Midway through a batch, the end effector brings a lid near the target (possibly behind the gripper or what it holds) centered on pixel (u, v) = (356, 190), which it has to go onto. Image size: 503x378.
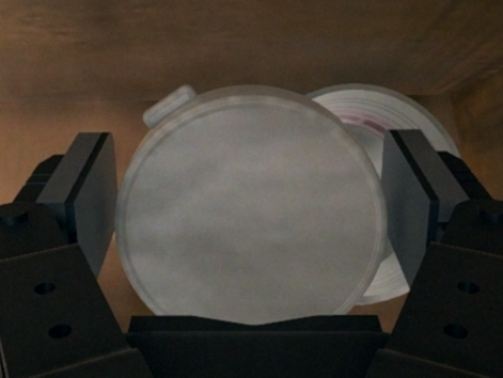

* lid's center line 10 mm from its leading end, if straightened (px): [249, 208]

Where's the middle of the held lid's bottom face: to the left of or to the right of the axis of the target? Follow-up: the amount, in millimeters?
25 mm left

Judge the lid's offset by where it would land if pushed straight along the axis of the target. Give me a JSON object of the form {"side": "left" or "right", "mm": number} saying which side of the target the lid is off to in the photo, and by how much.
{"side": "left", "mm": 25}
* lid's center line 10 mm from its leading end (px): [250, 227]

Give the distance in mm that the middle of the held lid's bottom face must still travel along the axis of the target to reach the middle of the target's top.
Can't tell exactly when looking along the axis: roughly 1 to 18 mm. A side view would help.
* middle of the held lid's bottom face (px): [249, 209]
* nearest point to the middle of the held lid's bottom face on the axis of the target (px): [366, 187]
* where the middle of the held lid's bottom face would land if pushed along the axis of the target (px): [249, 211]

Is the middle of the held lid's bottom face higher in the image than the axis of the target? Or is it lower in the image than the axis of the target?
lower

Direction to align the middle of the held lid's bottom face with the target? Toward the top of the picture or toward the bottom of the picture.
up

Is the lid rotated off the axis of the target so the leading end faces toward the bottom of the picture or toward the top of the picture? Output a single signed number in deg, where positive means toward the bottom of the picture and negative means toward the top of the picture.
-23

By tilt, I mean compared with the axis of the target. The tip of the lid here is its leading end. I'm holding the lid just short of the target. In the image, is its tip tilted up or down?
Up
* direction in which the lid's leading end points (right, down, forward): [0.02, -0.24, 0.97]
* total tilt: 23°
